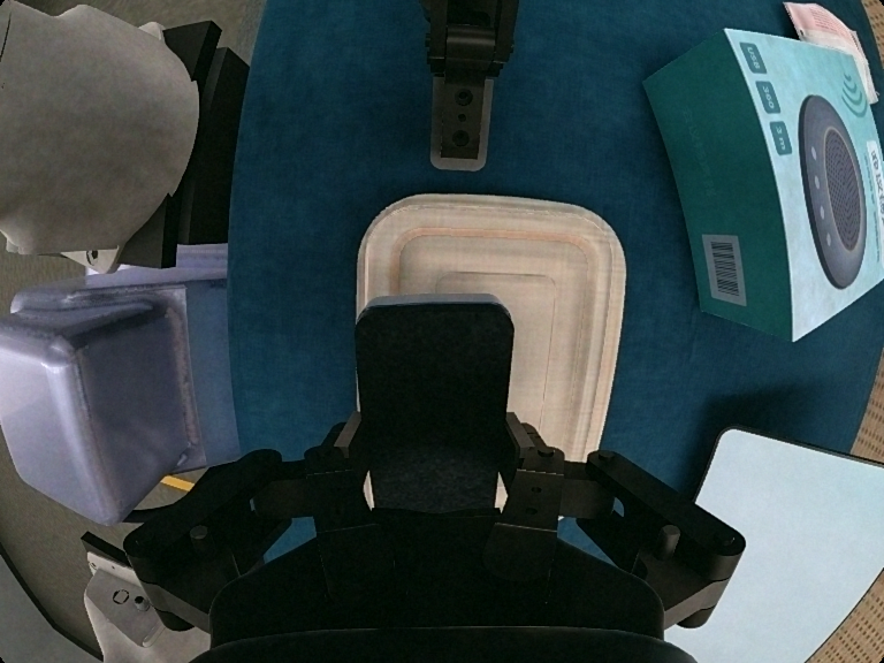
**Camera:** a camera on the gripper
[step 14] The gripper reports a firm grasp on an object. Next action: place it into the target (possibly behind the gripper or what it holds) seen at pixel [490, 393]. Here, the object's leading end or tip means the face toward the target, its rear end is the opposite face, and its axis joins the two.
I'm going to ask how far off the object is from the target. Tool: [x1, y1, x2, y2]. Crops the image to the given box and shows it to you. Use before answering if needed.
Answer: [100, 153, 610, 663]
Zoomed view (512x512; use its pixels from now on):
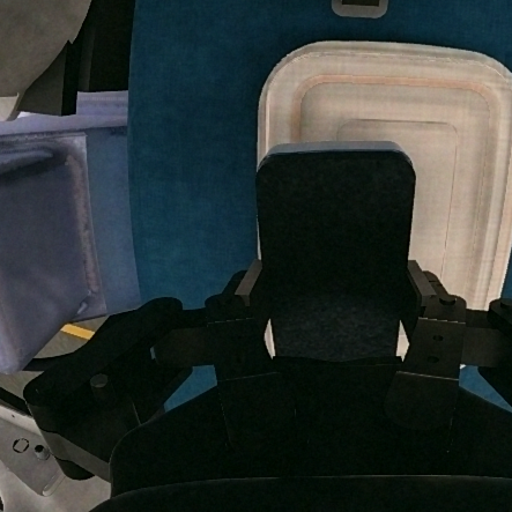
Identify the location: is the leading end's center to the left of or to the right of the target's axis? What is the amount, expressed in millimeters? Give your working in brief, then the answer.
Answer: Leading end at [334, 267], target at [391, 241]
Gap along the axis ≈ 14.3 mm
Pushed straight in, it lands at [334, 254]
Its miss has a component of 58.6 px to the left
Scale that way ≈ 2.13 px/mm
Offset = 58.6 / 2.13 = 27.5 mm
So: left, 27.5 mm
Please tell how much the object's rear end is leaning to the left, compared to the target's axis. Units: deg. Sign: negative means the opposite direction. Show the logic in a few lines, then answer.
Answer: Leading end at [334, 267]
20 mm back along its center line: [335, 296]
If it were straight, that would be at [335, 290]
The difference has a component of 1.4 px to the left
At about 2.55 px/mm, that's 1.4 / 2.55 = 0.5 mm
Its rear end leans asin(0.5 / 20) = 1° that way, so its leading end points to the right
So: 1
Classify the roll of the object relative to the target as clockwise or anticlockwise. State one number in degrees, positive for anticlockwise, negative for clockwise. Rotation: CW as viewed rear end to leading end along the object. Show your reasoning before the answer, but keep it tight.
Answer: Across its leading end, its midline runs from [273, 267] to [396, 266]
Matched to the target, that would run from [273, 265] to [395, 268]
So it's rolled about 2° anticlockwise
So: 2
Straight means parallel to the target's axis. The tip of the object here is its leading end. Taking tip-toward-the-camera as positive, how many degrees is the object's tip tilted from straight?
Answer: 7 degrees
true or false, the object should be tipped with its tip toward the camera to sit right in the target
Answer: false
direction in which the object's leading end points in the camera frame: [-0.03, -0.36, 0.93]
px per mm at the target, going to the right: 2.1
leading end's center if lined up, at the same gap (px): [396, 254]
